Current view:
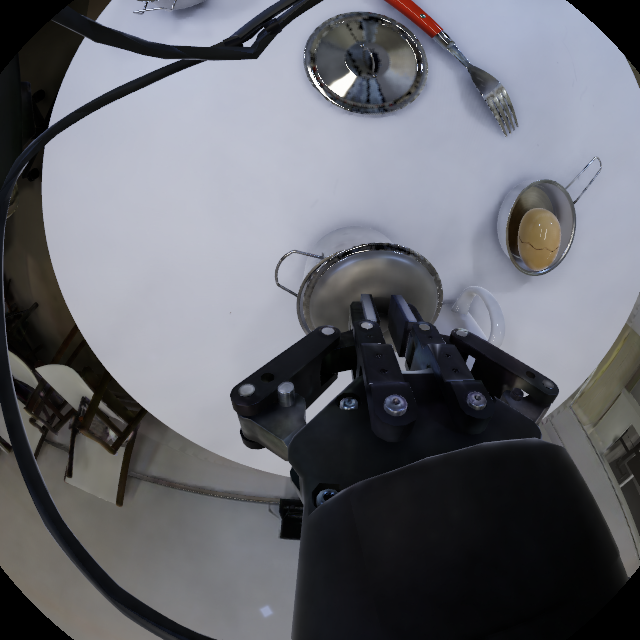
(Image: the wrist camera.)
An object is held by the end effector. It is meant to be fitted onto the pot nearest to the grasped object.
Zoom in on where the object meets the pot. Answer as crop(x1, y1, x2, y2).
crop(240, 120, 530, 410)
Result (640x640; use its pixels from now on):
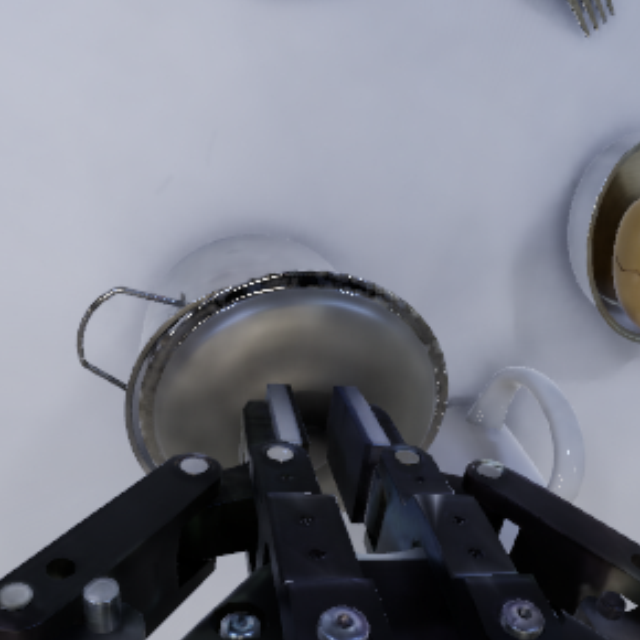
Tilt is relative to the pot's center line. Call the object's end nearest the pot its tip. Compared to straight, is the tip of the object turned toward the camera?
Yes
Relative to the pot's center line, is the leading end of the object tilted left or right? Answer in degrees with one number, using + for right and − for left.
+2
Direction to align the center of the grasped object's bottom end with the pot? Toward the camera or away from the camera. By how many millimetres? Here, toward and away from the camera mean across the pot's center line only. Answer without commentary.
away, 7 mm
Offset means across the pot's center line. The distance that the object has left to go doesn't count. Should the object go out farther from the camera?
Yes
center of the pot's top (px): (268, 417)
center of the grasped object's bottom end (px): (297, 415)
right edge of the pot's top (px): (407, 383)
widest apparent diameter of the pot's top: 284 px
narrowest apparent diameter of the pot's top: 244 px
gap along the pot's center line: 13 mm
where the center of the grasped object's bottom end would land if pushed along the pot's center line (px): (291, 393)
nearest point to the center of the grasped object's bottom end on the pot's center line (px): (273, 439)
